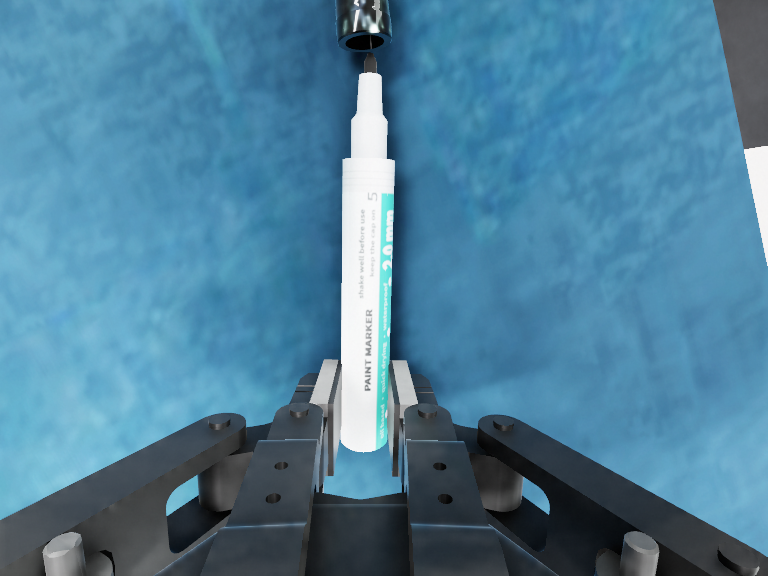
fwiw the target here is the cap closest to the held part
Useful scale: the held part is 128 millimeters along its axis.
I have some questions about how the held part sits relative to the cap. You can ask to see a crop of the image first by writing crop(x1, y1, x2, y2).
crop(300, 0, 460, 160)
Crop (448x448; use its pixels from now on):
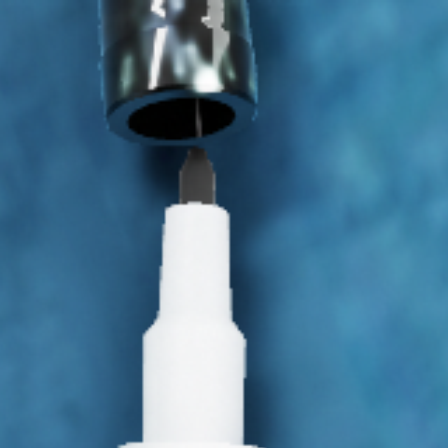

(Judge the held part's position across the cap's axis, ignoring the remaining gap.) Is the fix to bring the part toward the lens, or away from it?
Toward the lens, 1.8 mm.

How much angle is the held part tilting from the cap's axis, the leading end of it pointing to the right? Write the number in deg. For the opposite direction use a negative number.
6

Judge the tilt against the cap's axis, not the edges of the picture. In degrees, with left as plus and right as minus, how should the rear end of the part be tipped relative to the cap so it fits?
-6°
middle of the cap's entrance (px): (181, 119)
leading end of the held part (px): (197, 148)
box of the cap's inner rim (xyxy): [127, 97, 235, 139]
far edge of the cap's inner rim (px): (183, 139)
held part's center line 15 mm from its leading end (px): (195, 294)
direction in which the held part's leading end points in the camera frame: [0.02, -0.98, -0.17]
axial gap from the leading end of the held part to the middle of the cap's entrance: 2.4 mm
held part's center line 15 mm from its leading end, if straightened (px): (208, 294)
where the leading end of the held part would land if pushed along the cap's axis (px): (196, 124)
